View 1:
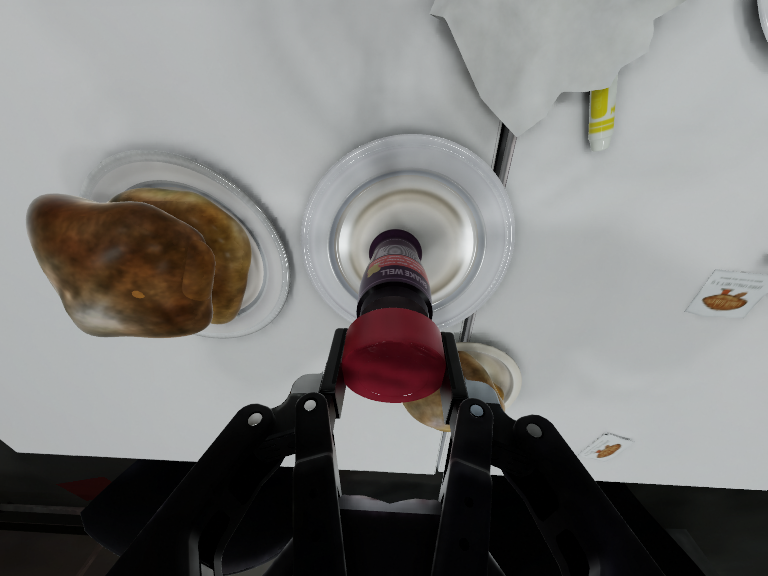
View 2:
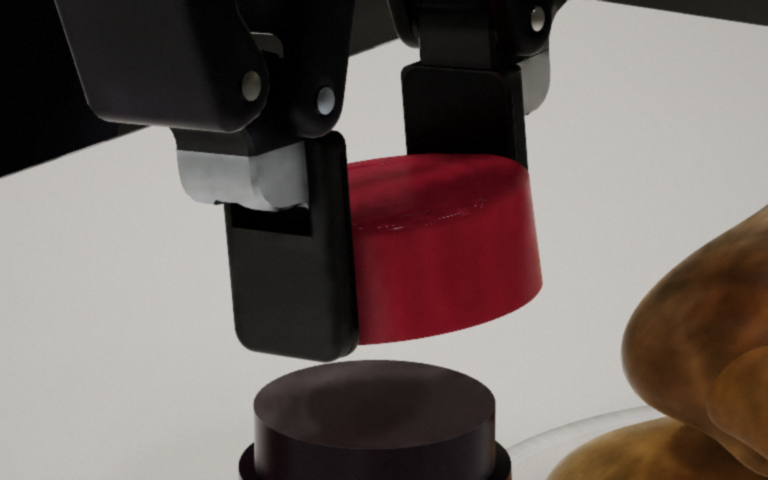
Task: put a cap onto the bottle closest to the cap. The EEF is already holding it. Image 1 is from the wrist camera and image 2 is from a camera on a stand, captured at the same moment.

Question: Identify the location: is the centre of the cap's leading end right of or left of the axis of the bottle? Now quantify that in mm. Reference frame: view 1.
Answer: Left, 0.3 mm
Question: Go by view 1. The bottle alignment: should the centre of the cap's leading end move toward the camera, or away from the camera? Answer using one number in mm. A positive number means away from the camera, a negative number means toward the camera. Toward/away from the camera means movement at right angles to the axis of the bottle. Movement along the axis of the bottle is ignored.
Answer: 5.0
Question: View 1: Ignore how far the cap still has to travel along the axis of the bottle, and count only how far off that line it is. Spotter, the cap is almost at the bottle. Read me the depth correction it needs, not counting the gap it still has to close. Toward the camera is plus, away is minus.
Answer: -5.0 mm
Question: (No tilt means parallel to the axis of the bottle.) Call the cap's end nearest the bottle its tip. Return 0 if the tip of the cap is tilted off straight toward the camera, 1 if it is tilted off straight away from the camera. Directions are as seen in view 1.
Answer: 0
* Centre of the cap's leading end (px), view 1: [393, 342]
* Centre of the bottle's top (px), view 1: [394, 326]
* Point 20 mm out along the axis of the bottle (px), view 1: [393, 350]
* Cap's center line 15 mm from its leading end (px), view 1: [393, 366]
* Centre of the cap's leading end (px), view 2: [398, 302]
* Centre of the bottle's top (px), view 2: [374, 402]
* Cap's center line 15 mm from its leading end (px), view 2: [386, 217]
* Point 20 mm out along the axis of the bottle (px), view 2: [373, 293]
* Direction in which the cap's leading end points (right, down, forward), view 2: [0.13, 0.96, 0.24]
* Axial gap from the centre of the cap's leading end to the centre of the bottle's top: 19.3 mm
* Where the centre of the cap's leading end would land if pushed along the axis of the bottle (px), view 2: [399, 408]
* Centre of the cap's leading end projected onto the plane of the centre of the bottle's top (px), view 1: [393, 319]
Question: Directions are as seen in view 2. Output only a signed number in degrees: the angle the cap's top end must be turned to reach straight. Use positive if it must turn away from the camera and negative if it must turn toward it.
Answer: -4.6
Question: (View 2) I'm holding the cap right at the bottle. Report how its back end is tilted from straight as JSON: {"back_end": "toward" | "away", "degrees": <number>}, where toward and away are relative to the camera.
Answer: {"back_end": "away", "degrees": 4.6}
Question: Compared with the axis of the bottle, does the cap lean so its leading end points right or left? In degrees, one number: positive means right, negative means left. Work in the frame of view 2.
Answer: 7.3
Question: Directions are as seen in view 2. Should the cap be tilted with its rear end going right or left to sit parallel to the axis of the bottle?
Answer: Right
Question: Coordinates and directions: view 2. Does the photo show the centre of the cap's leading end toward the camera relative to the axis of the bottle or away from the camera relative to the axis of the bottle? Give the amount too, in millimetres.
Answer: Toward, 2.7 mm
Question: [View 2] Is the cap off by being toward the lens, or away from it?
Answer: Toward the lens, 2.7 mm.
